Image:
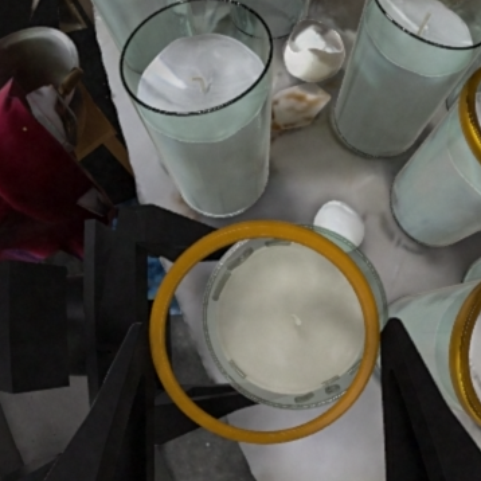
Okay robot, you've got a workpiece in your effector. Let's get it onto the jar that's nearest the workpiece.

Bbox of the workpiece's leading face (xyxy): [154, 219, 375, 435]
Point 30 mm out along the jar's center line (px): [302, 313]
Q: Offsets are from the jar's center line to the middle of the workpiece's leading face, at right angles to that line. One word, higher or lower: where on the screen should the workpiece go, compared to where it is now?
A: higher
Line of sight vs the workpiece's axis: 14°
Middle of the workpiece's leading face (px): [264, 334]
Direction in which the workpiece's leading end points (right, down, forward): [-0.03, -0.12, 0.99]
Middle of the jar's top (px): [296, 316]
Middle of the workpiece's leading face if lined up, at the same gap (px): [298, 315]
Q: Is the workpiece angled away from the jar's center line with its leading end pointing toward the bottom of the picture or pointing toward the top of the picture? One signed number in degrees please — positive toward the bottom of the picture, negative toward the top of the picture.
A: -13
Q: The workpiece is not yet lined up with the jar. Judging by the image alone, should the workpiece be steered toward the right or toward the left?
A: Toward the right
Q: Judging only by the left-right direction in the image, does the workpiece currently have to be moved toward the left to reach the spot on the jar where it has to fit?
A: No
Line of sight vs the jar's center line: 3°
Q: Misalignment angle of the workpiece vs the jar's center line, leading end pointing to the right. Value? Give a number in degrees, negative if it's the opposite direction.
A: -1
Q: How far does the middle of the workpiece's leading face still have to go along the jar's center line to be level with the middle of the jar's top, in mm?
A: Can't tell exactly from nearly end-on: probably 4 to 20 mm. A look from the side would help.
